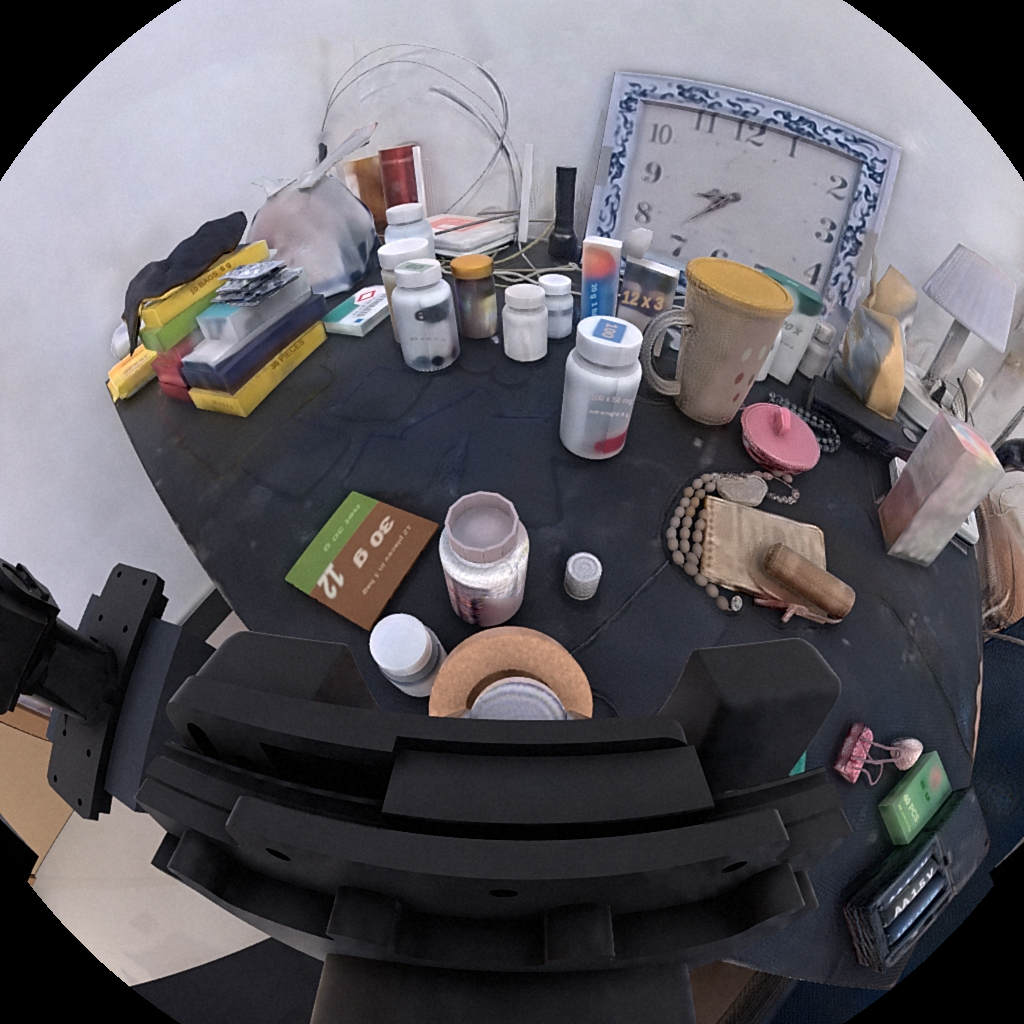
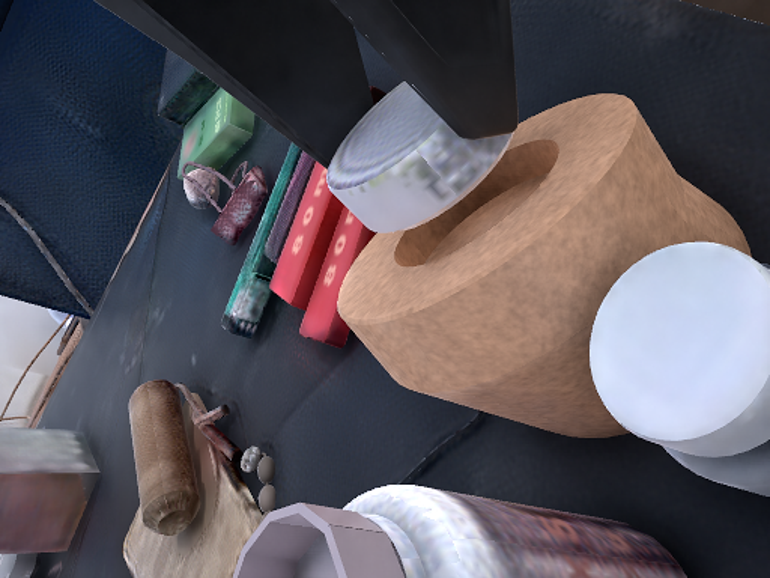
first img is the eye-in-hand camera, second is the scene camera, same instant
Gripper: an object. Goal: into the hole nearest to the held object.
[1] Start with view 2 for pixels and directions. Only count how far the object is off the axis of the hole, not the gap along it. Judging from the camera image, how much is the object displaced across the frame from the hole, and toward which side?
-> 1.1 mm toward the left
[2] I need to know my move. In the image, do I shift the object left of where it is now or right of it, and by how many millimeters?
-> Right of it, 1.1 mm
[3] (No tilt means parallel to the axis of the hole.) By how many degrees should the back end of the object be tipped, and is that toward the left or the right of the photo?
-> 3°, toward the right.
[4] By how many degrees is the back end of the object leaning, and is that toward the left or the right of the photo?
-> 3°, toward the left.
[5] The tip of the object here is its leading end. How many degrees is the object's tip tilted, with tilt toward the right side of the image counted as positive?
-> 3°
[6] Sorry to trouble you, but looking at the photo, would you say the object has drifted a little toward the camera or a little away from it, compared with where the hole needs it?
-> away
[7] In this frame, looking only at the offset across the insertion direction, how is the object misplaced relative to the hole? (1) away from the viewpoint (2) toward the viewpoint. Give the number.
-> 1
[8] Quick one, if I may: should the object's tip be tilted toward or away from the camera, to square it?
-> Toward
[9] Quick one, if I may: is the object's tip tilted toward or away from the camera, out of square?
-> Away
